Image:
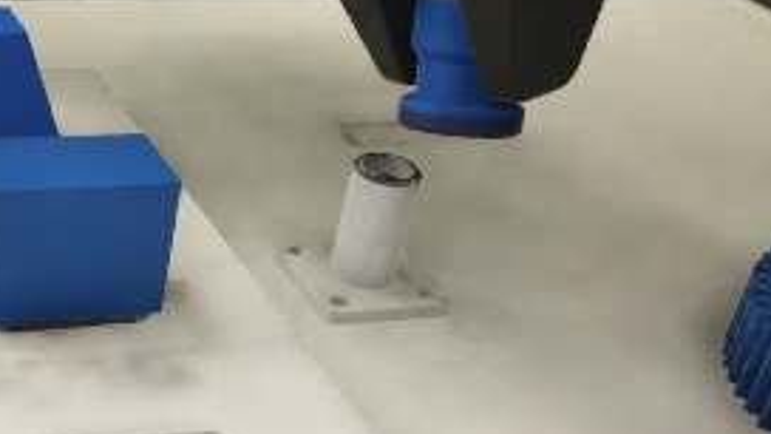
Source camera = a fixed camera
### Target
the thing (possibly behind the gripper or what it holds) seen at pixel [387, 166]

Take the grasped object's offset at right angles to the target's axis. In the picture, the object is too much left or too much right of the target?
Too much right
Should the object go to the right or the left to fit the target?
It should go to the left.
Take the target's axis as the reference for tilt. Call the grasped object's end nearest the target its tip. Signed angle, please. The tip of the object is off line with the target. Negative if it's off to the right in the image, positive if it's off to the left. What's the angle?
-7°
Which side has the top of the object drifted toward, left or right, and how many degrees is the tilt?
Left, 7°
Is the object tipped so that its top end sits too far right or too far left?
left
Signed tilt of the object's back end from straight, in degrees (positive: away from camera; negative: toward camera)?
+14°
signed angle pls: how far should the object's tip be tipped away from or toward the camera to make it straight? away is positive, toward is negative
+14°
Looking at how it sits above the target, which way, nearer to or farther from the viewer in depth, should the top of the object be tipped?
Toward the viewer
